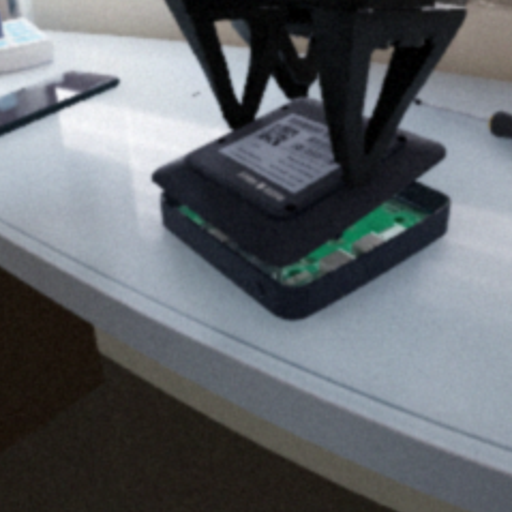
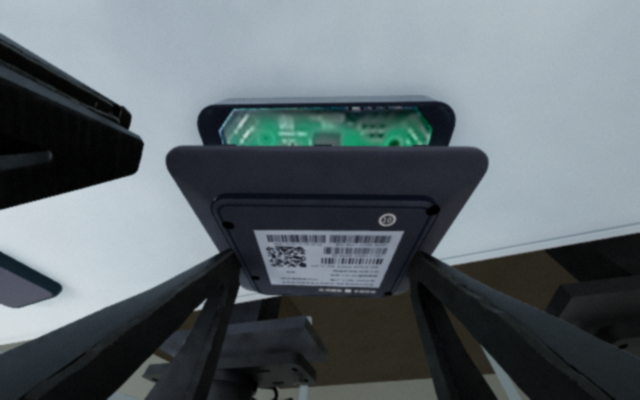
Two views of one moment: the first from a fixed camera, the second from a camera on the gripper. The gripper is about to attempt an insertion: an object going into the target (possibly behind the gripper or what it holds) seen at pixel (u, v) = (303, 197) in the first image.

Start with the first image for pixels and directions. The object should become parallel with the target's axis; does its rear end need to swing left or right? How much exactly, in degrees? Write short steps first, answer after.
Leading end at [295, 170]
10 mm back along its center line: [292, 152]
If it were straight, that would be at [295, 151]
The difference has a component of 2.5 px left
At about 2.12 px/mm, that's 2.5 / 2.12 = 1.2 mm
Its rear end leans asin(1.2 / 10) = 7° that way, so its leading end points right
Answer: 7 degrees right
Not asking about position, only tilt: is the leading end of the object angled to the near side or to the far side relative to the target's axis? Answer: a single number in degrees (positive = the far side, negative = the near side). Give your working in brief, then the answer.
If it were straight, the object would be seen about 64° from end-on
It's seen about 59° from end-on
Its rear end leans 64 - 59 = 5° to the near side, so its leading end points to the far side
Answer: +5
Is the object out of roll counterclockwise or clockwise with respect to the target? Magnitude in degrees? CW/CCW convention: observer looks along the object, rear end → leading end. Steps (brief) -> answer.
Across its leading end, its midline runs from [203, 222] to [370, 125]
Matched to the target, that would run from [204, 223] to [369, 125]
So it's rolled about 1° clockwise
Answer: 1 degree clockwise
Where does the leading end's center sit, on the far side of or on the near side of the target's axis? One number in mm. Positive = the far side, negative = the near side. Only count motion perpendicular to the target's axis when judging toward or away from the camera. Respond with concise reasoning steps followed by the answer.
The first image: leading end at [295, 170], target at [303, 197]
The second image: leading end at [323, 240], target at [324, 212]
Let g be the gap along the axis, d the offset away from the first image's camera, and s the offset to the right in the first image
s ≈ -4.1 mm
In the first image it looks 12.8 mm out along the axis: 0.88 g + 0.47 d = 12.8
In the second image it looks 14.1 mm out along the axis: 0.61 g - 0.51 d - 0.6 s = 14.1
Solving: g = 16.3 mm, d = -3.3 mm
Answer: -3.3
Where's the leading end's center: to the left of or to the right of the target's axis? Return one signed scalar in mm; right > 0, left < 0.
-4.1
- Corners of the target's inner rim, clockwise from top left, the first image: [155, 193], [310, 138], [455, 198], [291, 292]
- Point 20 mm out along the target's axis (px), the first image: [304, 160]
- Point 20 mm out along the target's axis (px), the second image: [323, 238]
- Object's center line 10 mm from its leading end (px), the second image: [323, 258]
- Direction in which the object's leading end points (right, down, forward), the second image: [0.03, -0.69, 0.72]
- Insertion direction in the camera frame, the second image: [0.03, -0.57, 0.82]
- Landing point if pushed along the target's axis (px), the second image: [324, 219]
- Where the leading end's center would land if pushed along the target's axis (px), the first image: [295, 200]
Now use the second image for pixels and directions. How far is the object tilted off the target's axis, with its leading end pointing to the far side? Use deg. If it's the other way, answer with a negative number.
-9
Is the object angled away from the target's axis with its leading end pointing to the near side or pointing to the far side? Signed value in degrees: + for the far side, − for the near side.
-9
